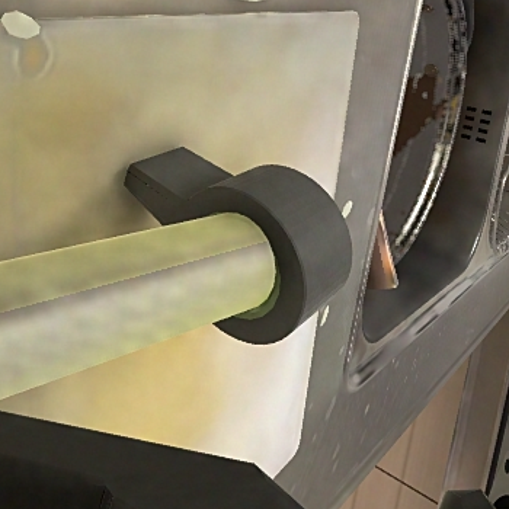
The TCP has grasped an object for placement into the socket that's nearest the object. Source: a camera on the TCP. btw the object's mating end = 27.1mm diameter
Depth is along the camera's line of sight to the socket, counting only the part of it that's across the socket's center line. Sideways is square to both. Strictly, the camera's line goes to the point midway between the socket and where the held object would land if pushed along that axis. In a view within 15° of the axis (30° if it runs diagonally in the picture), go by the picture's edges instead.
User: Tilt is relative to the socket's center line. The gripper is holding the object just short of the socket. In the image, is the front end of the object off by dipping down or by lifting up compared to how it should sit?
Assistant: down
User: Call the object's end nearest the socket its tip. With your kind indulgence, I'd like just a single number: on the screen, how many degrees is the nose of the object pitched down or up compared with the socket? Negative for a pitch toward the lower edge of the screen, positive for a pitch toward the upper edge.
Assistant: -10°
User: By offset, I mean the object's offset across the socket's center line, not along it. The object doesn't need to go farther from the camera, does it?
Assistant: Yes, it does.
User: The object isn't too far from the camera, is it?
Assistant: No, it isn't.
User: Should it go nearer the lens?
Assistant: No
